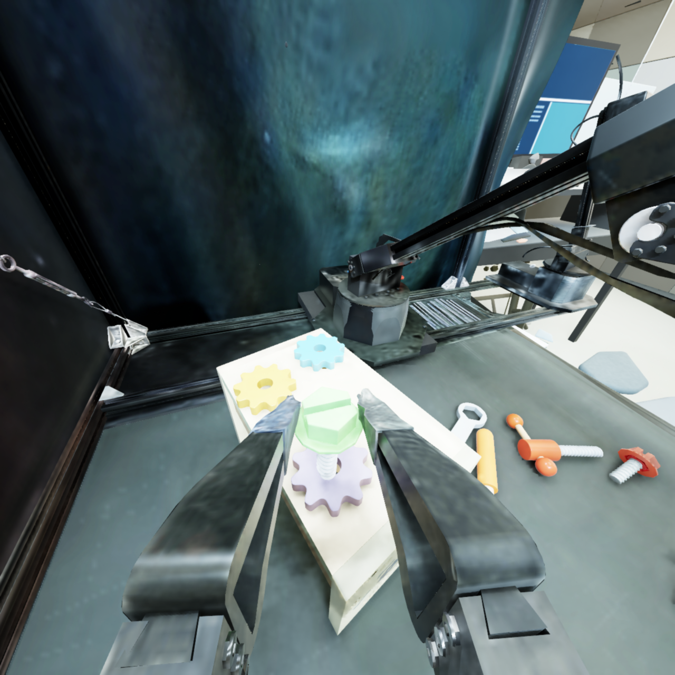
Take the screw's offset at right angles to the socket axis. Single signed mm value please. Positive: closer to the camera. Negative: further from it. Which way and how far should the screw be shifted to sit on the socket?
-8.9
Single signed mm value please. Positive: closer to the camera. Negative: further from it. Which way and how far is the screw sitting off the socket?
8.9
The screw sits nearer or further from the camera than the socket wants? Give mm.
Nearer, 8.9 mm.
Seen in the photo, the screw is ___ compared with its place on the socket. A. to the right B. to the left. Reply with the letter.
B
